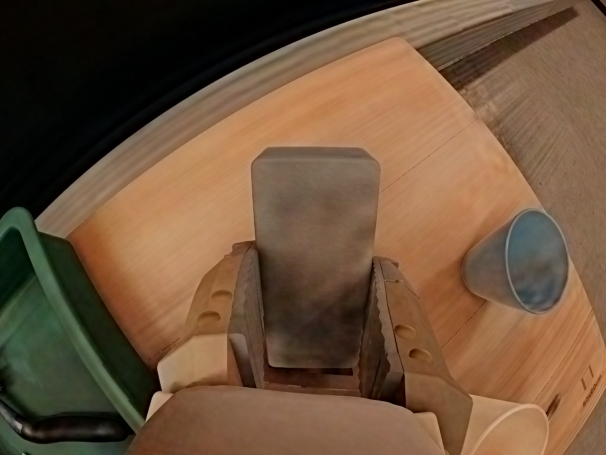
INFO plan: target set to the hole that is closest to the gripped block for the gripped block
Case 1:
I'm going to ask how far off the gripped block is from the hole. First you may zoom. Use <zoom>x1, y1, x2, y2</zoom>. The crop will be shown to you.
<zoom>150, 40, 510, 400</zoom>
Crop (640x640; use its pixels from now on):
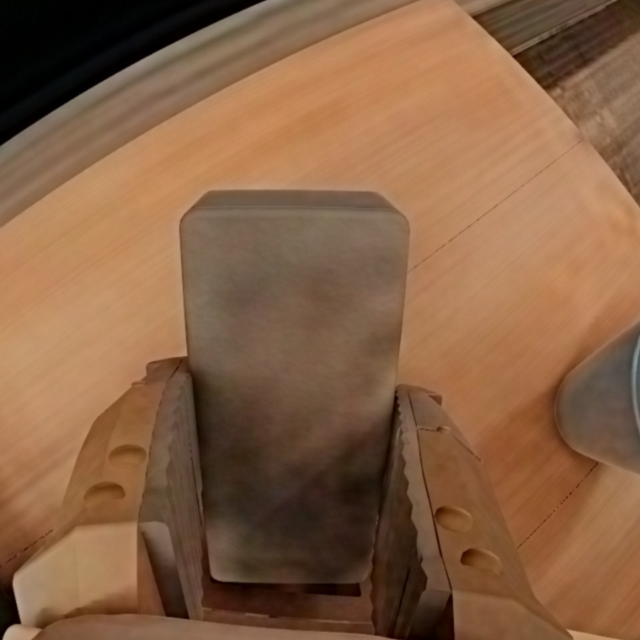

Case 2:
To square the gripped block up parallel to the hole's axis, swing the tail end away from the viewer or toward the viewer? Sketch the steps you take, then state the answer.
If it were straight, the gripped block would be seen about 50° from end-on
It's seen about 43° from end-on
Its tail end leans 50 - 43 = 7° toward the viewer, so its leading end points away from the viewer
So: Away

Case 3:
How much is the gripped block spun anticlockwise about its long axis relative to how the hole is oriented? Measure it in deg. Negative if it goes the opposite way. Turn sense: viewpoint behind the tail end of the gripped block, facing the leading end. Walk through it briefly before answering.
Across its leading end, its midline runs from (218, 548) to (360, 550)
Matched to the hole, that would run from (218, 549) to (359, 549)
So it's rolled about 1° clockwise
So: -1

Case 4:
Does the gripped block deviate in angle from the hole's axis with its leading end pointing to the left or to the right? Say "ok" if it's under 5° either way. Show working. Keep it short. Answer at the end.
Leading end at (289, 550)
50 mm back along its center line: (292, 439)
If it were straight, that would be at (315, 432)
The difference has a component of 21.2 px to the left
At about 3.21 px/mm, that's 21.2 / 3.21 = 6.6 mm
Its tail end leans asin(6.6 / 50) = 8° that way, so its leading end points to the right
So: Right

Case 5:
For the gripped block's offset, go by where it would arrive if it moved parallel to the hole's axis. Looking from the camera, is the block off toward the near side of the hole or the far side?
Near side

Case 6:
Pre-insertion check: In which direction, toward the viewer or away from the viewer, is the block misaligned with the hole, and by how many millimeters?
Toward the viewer, 3.1 mm

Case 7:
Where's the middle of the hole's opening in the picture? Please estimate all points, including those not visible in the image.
(285, 559)

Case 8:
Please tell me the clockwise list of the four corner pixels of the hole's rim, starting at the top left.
(217, 523), (350, 537), (362, 597), (209, 582)

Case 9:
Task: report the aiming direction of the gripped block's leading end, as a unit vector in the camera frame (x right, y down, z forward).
[0.00, 0.92, 0.40]

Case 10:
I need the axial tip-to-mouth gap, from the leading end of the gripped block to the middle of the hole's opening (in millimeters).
7.4

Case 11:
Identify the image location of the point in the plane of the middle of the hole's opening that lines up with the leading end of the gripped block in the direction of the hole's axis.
(285, 565)
